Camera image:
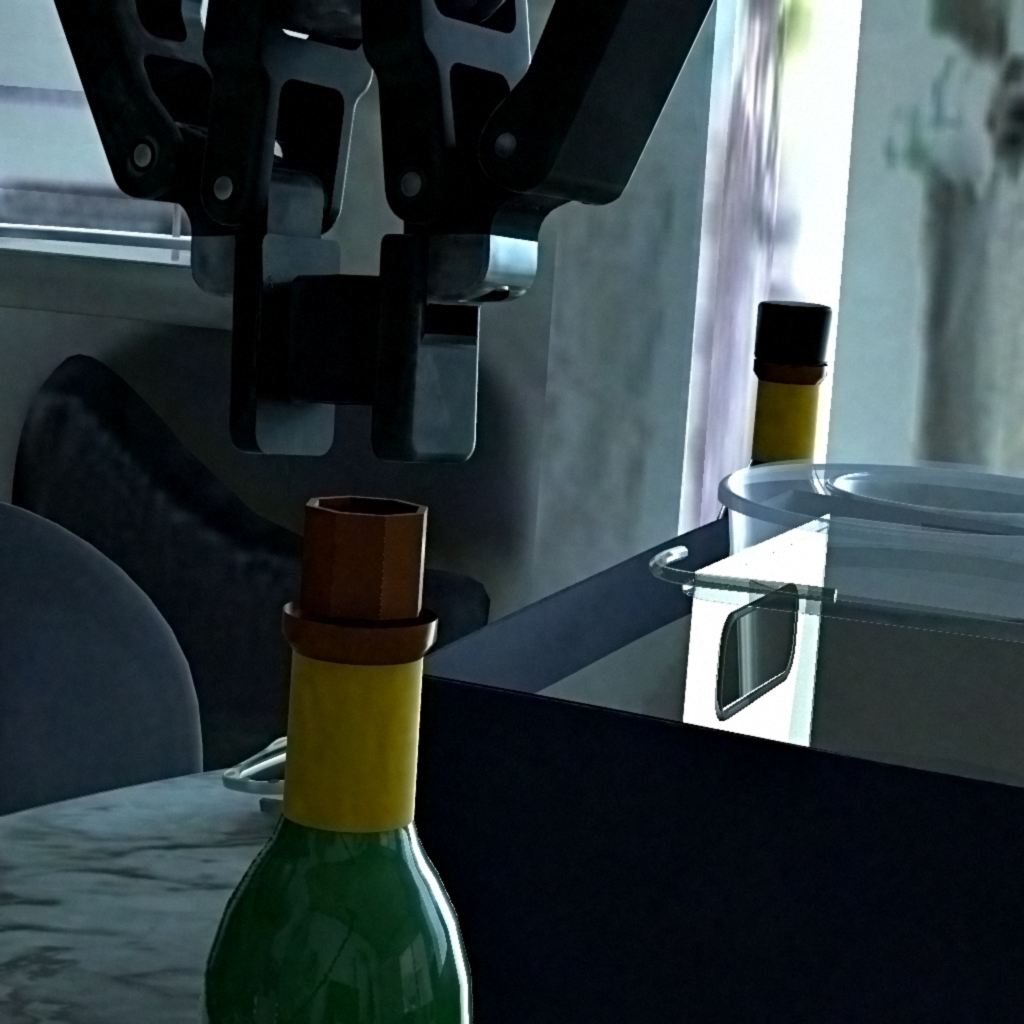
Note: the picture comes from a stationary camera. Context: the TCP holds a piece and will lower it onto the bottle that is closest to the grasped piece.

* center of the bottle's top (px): (366,505)
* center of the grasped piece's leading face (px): (361,404)
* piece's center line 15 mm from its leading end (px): (365,317)
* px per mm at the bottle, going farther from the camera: 0.9
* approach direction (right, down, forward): [-0.07, 0.99, 0.15]
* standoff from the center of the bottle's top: 0.0178 m
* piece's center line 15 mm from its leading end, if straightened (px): (367,317)
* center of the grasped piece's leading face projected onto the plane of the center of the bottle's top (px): (355,507)
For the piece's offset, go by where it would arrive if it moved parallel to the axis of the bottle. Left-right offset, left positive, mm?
1.9 mm
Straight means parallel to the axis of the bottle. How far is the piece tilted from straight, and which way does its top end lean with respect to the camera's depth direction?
7 degrees, top end away from the camera
